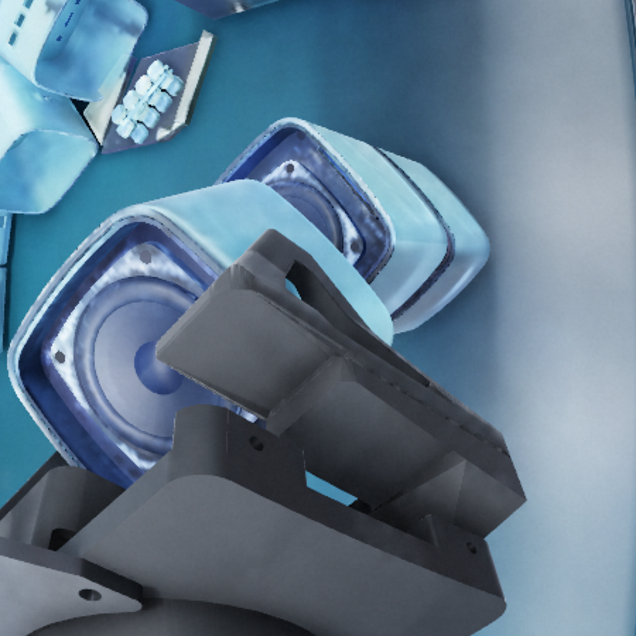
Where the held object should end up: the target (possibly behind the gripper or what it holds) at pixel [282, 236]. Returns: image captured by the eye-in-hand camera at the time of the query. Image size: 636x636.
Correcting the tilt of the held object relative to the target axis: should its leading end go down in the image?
yes

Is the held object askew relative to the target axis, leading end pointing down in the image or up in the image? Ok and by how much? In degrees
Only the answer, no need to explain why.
12.1° up

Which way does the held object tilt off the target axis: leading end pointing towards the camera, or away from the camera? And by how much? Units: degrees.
8.6° away

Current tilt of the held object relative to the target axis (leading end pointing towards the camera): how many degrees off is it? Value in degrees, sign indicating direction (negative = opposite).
-8.6

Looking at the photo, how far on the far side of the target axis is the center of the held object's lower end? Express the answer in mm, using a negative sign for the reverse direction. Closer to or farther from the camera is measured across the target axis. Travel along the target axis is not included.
-13.4

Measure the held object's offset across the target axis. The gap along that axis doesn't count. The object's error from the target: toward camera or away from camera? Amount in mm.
Toward camera, 13.4 mm.

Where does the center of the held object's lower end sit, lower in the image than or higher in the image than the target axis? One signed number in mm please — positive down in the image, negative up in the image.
28.9

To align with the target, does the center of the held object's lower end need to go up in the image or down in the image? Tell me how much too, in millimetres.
28.9 mm up

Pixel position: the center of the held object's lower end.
(252, 321)

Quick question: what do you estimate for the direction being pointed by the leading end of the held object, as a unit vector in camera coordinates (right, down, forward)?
[0.31, -0.08, 0.95]

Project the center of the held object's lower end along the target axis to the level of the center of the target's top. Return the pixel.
(317, 313)
